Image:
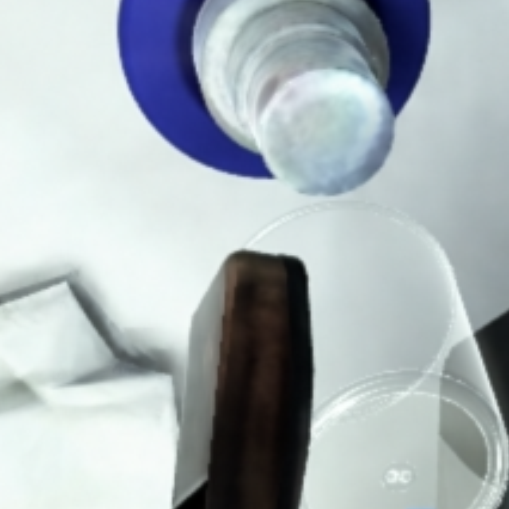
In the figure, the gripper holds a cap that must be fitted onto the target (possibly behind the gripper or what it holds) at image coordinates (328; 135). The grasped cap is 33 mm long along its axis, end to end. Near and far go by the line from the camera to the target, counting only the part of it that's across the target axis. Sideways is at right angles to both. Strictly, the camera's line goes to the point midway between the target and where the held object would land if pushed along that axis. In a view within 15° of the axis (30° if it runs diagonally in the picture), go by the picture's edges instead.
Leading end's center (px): (336, 314)
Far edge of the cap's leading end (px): (380, 409)
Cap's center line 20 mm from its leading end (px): (371, 405)
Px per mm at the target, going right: 7.9
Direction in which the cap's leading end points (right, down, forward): [-0.16, -0.42, 0.89]
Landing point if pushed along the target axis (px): (297, 215)
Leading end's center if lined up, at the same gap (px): (373, 222)
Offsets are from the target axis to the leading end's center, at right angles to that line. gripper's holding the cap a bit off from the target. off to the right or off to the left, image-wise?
to the left
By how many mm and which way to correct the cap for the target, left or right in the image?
8 mm right
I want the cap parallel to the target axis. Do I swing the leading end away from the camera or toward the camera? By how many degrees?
0.8 degrees away
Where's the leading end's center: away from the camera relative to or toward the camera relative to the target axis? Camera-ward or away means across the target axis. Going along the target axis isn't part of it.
Away
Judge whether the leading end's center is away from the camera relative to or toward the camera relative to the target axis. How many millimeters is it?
8 mm away
